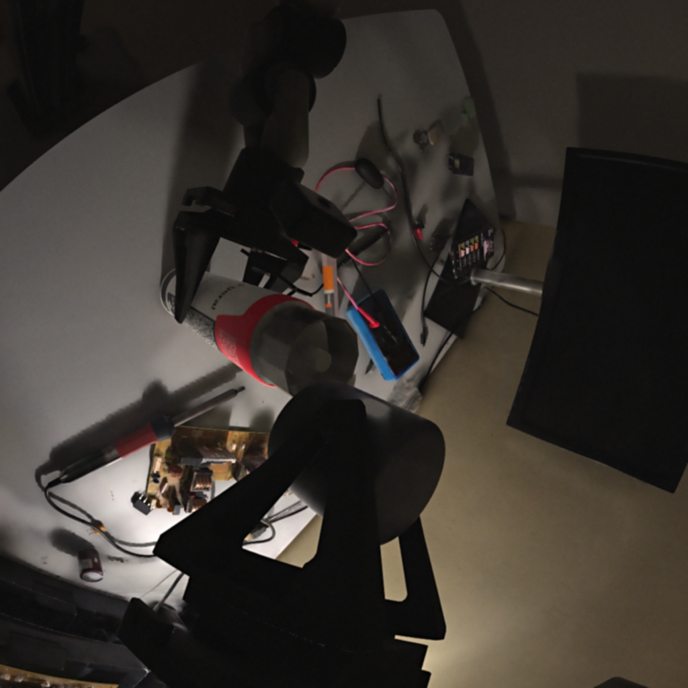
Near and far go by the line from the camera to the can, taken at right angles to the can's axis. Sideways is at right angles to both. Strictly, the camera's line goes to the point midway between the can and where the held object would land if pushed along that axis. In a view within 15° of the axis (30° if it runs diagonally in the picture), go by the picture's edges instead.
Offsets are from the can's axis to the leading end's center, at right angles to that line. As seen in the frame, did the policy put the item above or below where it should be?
Below
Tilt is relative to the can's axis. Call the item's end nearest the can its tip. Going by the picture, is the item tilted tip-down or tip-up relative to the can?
tip-down
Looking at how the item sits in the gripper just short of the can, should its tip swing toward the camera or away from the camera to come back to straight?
Its tip should swing 3° toward the camera.
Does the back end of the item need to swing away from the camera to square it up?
Yes
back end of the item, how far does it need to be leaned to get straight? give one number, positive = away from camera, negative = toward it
+3°
